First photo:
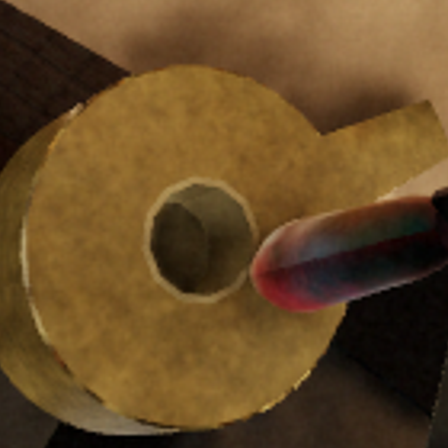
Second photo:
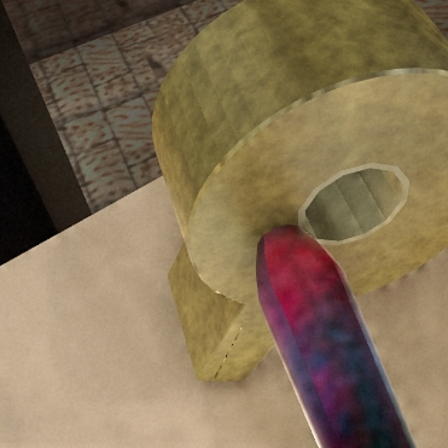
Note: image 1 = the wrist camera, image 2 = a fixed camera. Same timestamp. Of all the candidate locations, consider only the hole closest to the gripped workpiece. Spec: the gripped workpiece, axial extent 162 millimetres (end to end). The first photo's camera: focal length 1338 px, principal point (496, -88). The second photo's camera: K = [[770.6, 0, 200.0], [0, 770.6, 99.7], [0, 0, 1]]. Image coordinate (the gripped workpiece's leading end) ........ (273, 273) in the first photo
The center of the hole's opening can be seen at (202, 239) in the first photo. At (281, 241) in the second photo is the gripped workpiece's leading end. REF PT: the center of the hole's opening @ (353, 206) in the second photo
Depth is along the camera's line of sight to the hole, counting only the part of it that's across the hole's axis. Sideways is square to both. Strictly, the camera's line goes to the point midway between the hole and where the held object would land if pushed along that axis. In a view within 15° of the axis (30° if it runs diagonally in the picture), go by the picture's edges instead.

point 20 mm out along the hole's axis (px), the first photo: (249, 223)
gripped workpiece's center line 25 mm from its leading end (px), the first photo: (340, 255)
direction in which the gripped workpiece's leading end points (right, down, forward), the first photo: [-0.59, 0.32, 0.74]
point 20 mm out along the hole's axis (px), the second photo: (400, 291)
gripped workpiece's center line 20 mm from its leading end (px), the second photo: (319, 332)
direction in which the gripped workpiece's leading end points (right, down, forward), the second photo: [-0.26, -0.65, 0.71]
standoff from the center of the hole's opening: 1.1 mm
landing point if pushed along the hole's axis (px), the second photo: (279, 237)
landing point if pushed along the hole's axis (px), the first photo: (271, 274)
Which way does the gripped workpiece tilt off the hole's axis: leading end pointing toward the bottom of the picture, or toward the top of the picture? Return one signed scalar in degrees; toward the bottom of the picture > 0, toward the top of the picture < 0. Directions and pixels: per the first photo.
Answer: 0
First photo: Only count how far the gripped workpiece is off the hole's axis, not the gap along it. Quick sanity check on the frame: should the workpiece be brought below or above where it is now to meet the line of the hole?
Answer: Above
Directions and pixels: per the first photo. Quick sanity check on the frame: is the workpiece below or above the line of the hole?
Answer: Below
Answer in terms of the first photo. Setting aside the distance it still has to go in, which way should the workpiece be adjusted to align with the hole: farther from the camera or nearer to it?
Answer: Nearer
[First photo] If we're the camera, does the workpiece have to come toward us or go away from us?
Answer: toward us
